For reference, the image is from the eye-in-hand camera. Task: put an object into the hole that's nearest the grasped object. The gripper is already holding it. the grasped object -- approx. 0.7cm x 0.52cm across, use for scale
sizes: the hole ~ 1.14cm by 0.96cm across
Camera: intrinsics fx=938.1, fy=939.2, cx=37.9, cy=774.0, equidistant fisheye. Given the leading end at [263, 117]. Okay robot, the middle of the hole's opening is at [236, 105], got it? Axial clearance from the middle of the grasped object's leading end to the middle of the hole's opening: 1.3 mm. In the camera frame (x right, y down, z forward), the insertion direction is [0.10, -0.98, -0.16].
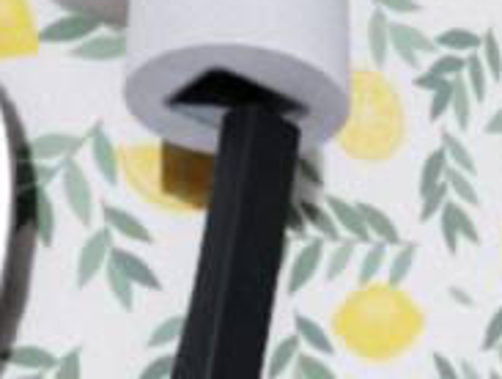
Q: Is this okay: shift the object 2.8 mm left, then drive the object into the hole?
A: No. Swing the object's rear end 6° right and 4° closer to the camera, pivoting on its leading end. Turn it 5° counterclockwise, as seen from its rear end. Then make that move, and slide it straight in.
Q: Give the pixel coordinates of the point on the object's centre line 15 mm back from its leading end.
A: [242, 245]
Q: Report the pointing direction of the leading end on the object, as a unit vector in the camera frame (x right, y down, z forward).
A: [0.18, -0.96, -0.23]
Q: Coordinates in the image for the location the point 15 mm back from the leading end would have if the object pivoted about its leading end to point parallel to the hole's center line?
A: [257, 243]
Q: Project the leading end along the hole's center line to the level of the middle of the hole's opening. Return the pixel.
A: [263, 107]
